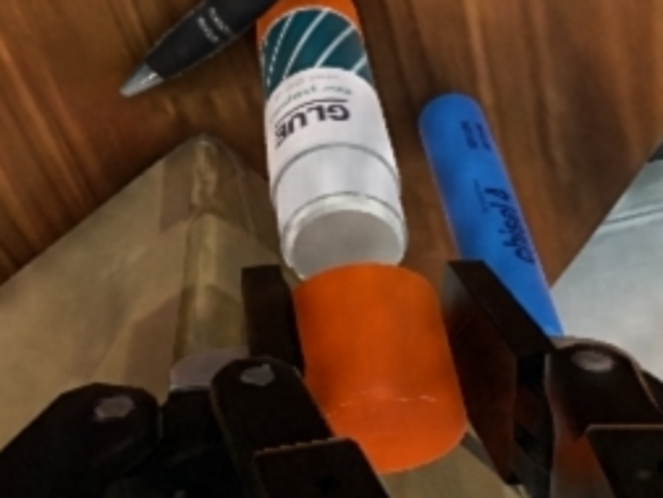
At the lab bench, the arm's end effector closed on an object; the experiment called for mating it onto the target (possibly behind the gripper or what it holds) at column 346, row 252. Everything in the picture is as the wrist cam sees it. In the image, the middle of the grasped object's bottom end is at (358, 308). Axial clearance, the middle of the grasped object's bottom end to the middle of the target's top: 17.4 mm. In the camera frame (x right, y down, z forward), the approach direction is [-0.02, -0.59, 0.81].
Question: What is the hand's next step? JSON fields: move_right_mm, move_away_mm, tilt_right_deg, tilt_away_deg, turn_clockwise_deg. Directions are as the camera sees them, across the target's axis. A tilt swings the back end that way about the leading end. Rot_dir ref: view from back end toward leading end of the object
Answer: {"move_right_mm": -0.5, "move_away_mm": 1.5, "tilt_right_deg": 0, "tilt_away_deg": -13, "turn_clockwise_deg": 0}
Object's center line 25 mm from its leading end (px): (379, 438)
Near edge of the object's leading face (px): (351, 262)
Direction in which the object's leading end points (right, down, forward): [-0.06, -0.75, 0.66]
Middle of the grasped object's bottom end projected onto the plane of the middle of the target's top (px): (348, 245)
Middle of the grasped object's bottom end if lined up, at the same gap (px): (356, 315)
